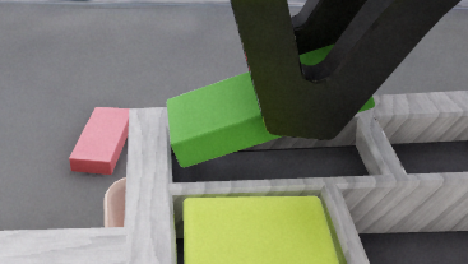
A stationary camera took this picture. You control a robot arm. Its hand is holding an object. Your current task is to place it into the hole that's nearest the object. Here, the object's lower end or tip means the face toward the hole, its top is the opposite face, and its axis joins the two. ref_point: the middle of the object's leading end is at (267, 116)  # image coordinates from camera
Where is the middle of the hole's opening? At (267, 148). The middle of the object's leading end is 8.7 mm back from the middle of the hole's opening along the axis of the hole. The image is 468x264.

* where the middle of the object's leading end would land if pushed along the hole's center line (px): (267, 147)
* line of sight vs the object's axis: 55 degrees
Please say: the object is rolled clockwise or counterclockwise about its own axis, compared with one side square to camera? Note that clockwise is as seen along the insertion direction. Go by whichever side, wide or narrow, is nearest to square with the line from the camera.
clockwise
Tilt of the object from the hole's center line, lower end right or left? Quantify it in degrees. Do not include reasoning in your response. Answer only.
17 degrees right
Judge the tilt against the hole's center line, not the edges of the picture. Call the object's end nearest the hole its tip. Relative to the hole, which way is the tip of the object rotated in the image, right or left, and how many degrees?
Right, 17 degrees
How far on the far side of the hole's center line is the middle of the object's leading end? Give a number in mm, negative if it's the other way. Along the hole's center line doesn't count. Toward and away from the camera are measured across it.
0.3
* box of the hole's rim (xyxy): [167, 118, 385, 181]
